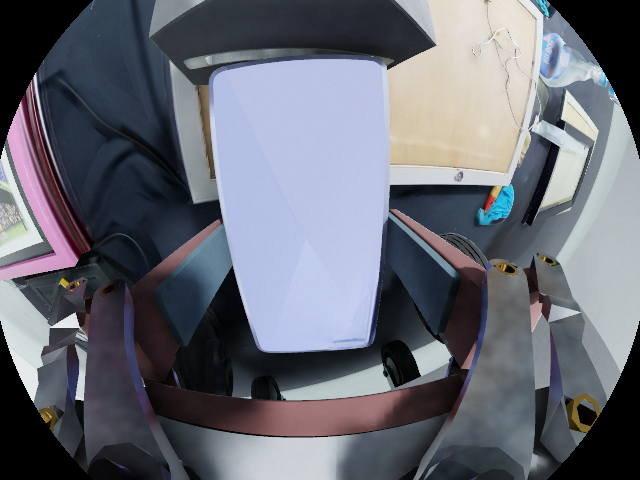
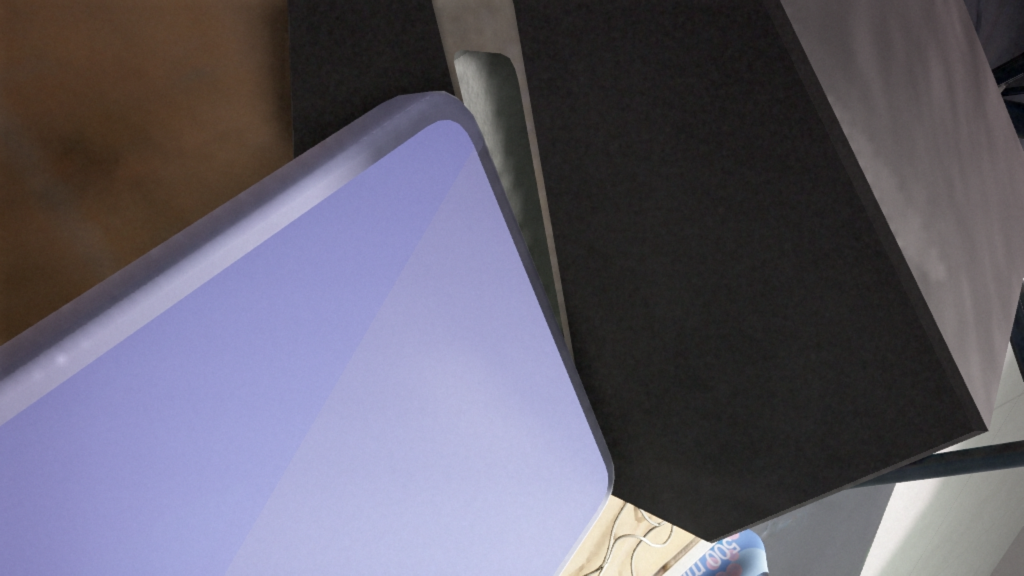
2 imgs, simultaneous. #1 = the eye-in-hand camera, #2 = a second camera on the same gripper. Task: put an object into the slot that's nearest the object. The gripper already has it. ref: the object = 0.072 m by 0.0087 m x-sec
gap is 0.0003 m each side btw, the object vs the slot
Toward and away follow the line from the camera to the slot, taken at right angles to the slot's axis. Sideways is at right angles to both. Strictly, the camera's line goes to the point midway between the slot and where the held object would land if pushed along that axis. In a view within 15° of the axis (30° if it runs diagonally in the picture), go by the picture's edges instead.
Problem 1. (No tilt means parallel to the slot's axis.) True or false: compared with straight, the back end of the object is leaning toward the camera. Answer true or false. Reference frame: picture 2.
false
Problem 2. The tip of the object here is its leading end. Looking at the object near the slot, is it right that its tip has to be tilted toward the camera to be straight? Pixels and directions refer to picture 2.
No
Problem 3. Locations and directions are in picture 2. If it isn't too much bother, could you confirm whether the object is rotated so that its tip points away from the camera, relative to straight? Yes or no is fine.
No
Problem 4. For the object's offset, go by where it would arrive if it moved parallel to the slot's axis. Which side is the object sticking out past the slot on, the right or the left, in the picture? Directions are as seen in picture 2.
right
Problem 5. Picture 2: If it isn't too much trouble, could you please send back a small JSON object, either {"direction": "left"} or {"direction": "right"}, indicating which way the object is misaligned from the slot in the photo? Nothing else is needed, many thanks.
{"direction": "right"}
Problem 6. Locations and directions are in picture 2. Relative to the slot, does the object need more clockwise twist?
Yes.
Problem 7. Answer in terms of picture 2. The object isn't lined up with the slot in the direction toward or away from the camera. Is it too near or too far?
Too near
